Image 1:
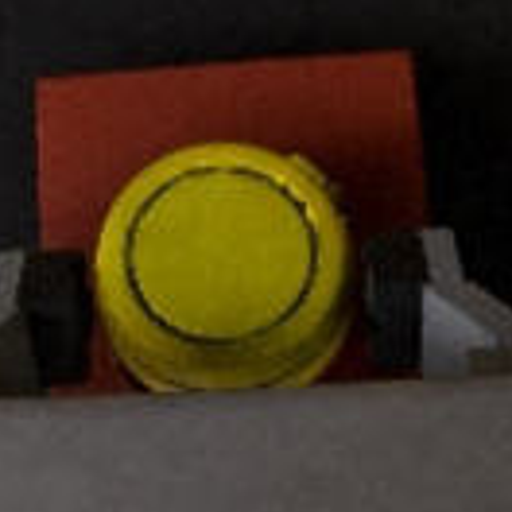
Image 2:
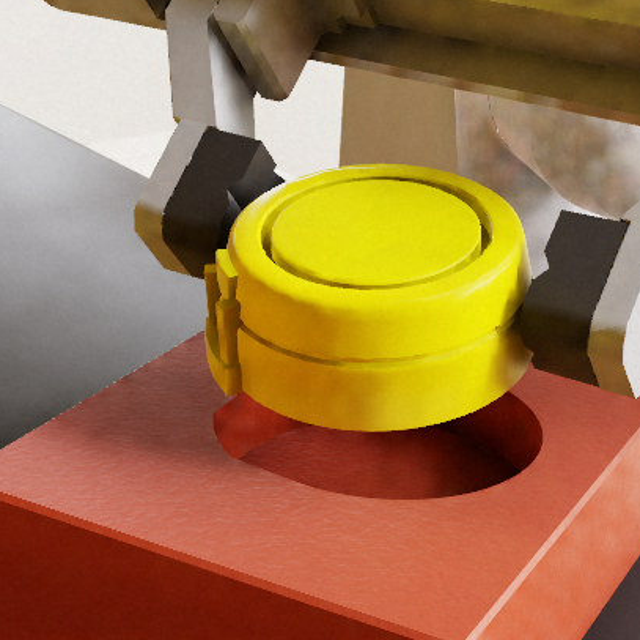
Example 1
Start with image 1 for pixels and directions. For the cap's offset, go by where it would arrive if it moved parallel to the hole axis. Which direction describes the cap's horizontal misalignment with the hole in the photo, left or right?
Right
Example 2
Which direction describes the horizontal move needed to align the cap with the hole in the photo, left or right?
Left
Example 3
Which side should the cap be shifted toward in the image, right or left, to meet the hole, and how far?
Left, 2.1 mm
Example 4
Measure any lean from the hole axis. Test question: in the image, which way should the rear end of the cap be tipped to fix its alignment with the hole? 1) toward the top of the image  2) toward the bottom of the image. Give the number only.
2
